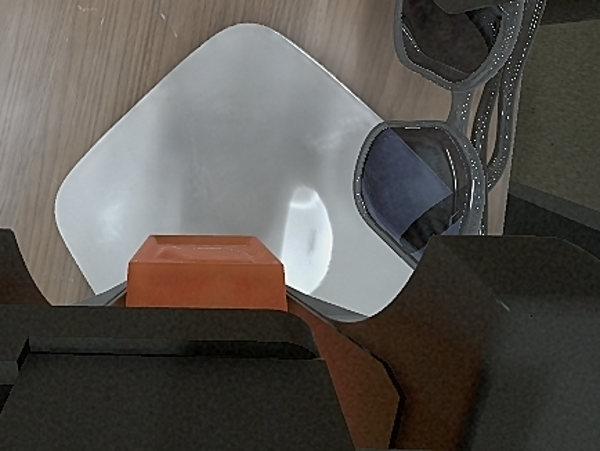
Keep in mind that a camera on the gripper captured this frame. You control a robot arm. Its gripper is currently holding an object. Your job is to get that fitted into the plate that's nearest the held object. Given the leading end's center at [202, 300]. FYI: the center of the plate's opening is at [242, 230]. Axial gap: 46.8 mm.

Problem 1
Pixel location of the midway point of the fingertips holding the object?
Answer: [201, 285]

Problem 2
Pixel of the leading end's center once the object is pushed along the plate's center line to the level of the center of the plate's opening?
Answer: [220, 252]

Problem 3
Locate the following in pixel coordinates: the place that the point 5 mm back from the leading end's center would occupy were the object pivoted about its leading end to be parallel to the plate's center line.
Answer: [200, 306]

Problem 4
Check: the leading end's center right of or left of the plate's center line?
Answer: left

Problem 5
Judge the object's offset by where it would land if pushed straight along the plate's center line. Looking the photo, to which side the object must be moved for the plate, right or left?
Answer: Right

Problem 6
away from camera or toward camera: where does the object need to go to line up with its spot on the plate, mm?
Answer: toward camera, 17.8 mm

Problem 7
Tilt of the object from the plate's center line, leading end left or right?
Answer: left

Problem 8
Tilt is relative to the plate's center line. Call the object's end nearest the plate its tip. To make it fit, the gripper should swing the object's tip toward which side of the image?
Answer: Right

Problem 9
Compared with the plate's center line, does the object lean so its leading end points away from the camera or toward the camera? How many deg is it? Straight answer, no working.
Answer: 17° away
